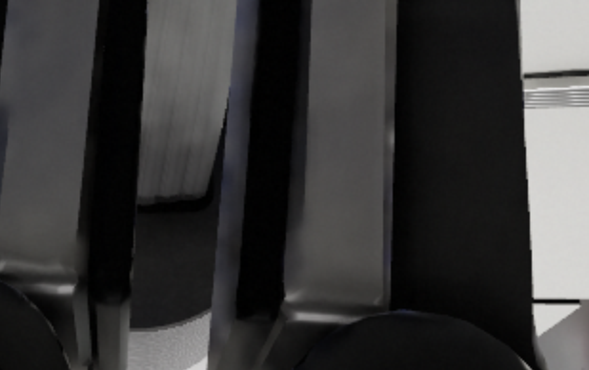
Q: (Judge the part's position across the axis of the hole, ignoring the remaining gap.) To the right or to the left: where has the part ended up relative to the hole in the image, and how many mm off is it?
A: To the right, 1.4 mm
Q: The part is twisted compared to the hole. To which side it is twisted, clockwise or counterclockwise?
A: Counterclockwise
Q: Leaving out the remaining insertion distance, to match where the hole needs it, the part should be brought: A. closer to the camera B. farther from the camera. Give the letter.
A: B
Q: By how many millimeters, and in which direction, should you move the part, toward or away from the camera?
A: 2.0 mm away from the camera
